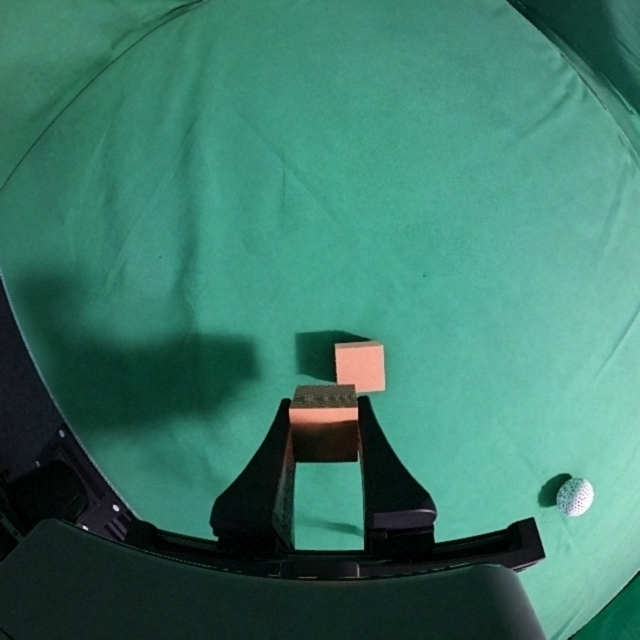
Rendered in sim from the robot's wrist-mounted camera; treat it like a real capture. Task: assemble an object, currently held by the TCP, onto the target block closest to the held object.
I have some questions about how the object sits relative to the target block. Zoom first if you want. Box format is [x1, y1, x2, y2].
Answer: [250, 270, 450, 470]
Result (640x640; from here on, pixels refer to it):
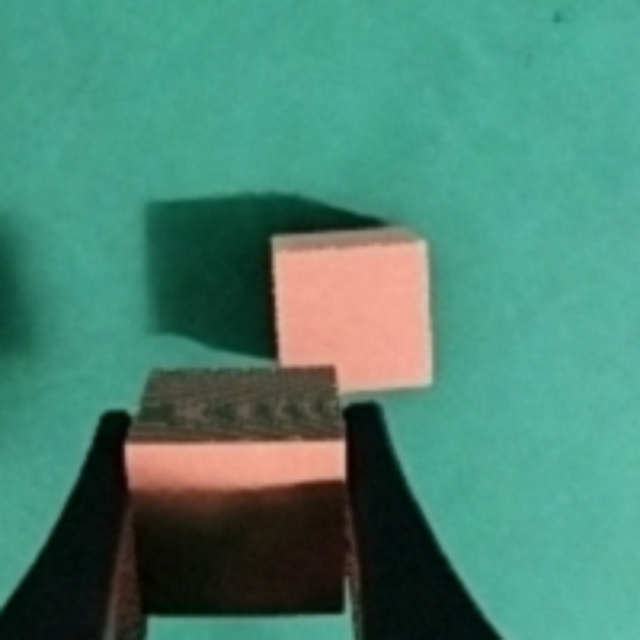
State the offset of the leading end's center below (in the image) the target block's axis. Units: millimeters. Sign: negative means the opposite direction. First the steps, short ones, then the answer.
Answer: Leading end at (246, 447), target block at (353, 320)
Gap along the axis ≈ 33.1 mm
Pushed straight on, it lands at (249, 395)
Its miss has a component of 75.8 px down in the image
Scale that way ≈ 4.84 px/mm
Offset = 75.8 / 4.84 = 15.7 mm
Answer: 15.7
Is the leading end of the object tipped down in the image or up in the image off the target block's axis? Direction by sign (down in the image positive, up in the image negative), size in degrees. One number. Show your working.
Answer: Leading end at (246, 447)
20 mm back along its center line: (240, 503)
If it were straight, that would be at (243, 488)
The difference has a component of 15.0 px down in the image
At about 6.09 px/mm, that's 15.0 / 6.09 = 2.5 mm
Its rear end leans asin(2.5 / 20) = 7° that way, so its leading end points up in the image
Answer: -7
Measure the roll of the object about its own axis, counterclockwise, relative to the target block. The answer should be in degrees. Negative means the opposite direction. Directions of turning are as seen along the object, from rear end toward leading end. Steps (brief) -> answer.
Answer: Across its leading end, its midline runs from (156, 448) to (336, 445)
Matched to the target block, that would run from (156, 450) to (336, 442)
So it's rolled about 2° clockwise
Answer: -2
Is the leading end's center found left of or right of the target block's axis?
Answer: Left
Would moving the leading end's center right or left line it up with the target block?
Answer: Right
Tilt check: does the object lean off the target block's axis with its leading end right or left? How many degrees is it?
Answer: 1° right
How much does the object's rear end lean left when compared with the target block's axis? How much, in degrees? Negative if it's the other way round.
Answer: 1
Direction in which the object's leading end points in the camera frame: [0.06, -0.16, 0.99]
